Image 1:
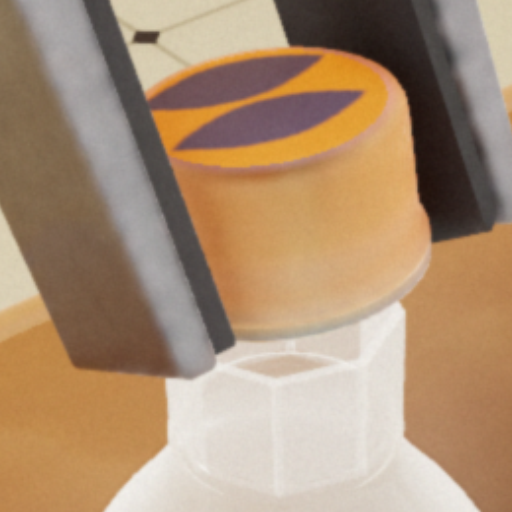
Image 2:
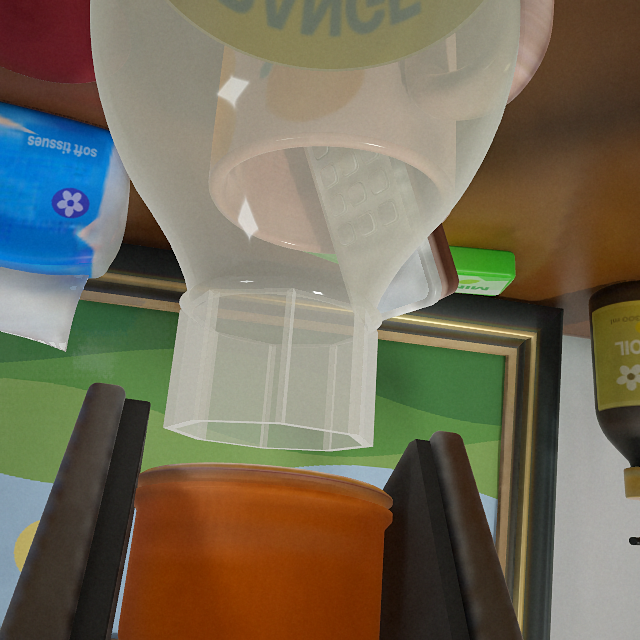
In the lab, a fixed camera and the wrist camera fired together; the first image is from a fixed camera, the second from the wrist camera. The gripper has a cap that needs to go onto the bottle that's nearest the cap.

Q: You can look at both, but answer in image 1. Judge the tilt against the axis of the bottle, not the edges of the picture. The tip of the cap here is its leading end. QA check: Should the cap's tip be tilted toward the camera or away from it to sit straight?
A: The tip should be tilted 4° away from the camera.

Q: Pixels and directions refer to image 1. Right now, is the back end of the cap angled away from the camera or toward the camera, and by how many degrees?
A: Away from the camera, 4 degrees

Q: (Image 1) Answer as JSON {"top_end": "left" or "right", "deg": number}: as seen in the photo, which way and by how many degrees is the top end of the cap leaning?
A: {"top_end": "left", "deg": 4}

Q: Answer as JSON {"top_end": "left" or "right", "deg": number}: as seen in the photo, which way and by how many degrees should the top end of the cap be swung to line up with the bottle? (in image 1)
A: {"top_end": "right", "deg": 4}
